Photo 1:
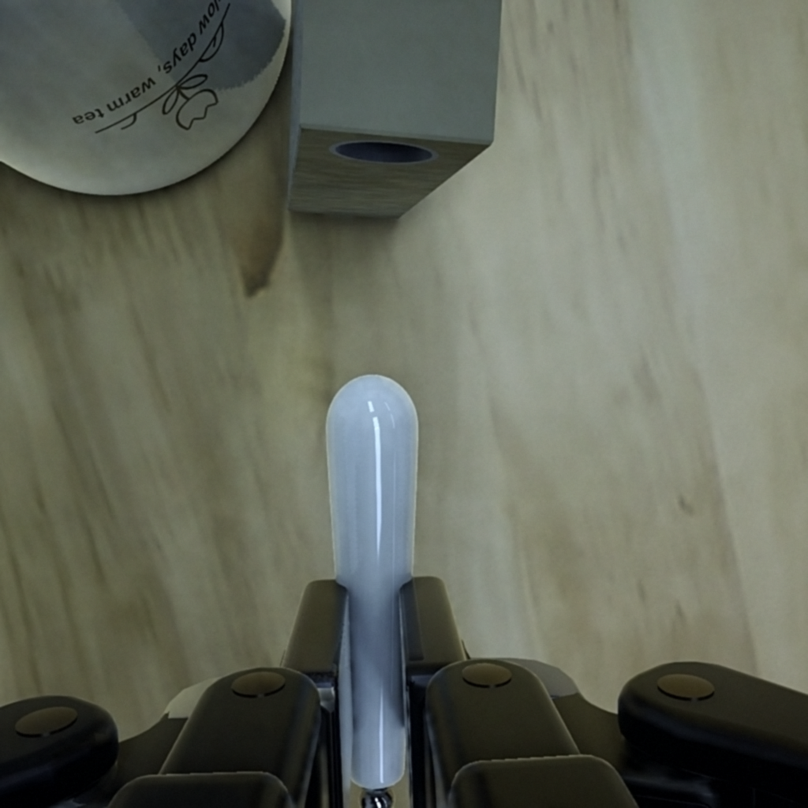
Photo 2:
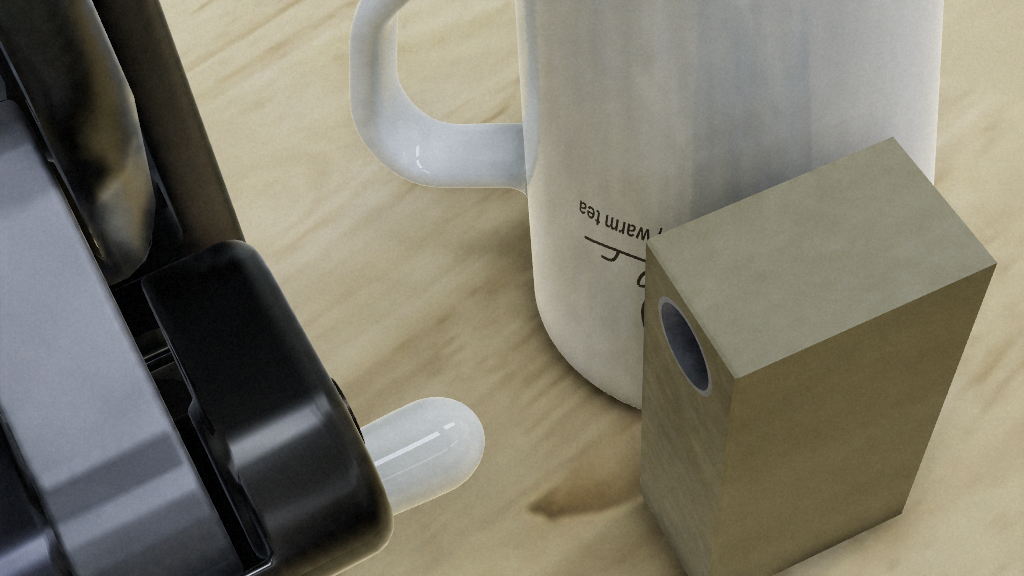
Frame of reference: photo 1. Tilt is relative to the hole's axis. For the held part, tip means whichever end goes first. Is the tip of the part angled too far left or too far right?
Too far left
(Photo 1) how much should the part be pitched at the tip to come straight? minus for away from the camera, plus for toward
+3°
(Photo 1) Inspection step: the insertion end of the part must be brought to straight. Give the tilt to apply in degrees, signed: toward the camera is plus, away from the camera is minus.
3°
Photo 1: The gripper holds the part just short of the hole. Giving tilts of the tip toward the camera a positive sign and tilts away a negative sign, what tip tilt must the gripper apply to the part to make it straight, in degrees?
+3°
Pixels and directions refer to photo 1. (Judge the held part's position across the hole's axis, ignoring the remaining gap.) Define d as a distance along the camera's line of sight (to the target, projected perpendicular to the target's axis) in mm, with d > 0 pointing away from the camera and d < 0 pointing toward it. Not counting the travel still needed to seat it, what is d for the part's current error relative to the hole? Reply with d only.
-2.4
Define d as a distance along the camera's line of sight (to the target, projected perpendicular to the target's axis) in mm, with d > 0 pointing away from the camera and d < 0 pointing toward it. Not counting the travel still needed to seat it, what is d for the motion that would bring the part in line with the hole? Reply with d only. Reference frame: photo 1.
2.4
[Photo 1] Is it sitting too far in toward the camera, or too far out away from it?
Too far in toward the camera
